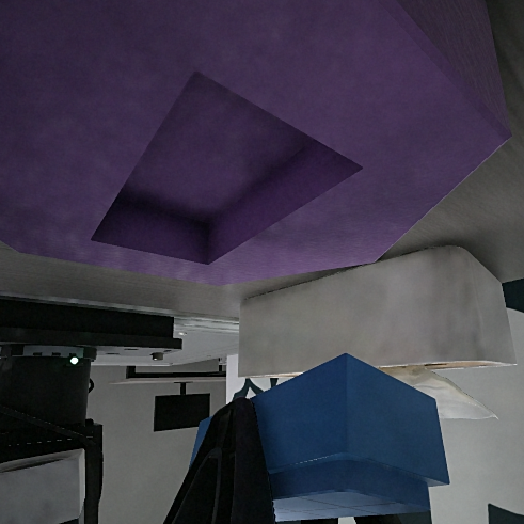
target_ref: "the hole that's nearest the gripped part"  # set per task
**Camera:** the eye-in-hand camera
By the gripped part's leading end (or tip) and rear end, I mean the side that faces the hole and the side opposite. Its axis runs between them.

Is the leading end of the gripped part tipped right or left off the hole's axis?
right
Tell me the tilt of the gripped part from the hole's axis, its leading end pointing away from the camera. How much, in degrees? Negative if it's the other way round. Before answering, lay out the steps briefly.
If it were straight, the gripped part would be seen about 94° from end-on
It's seen about 70° from end-on
Its rear end leans 94 - 70 = 24° towards the camera, so its leading end points away from the camera
So: +24
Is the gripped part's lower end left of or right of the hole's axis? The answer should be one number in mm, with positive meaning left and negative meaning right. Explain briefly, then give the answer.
Leading end at [303, 411], hole at [204, 209]
Gap along the axis ≈ 47.1 mm
Pushed straight in, it lands at [297, 253]
Its miss has a component of 90.0 px right
Scale that way ≈ 3.75 px/mm
Offset = 90.0 / 3.75 = 24.0 mm
So: -24.0
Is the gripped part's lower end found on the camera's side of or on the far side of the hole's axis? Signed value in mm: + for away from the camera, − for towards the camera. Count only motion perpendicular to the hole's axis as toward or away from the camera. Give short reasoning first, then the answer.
Leading end at [303, 411], hole at [204, 209]
Gap along the axis ≈ 47.1 mm
Pushed straight in, it lands at [297, 253]
Its miss has a component of 41.0 px away from the camera
Scale that way ≈ 1.58 px/mm
Offset = 41.0 / 1.58 = 25.9 mm
So: +25.9
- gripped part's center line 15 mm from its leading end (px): [299, 468]
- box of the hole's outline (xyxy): [89, 69, 364, 264]
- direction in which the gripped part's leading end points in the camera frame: [0.06, -0.80, 0.60]
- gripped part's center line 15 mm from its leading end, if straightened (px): [305, 468]
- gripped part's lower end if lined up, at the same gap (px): [199, 425]
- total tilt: 25°
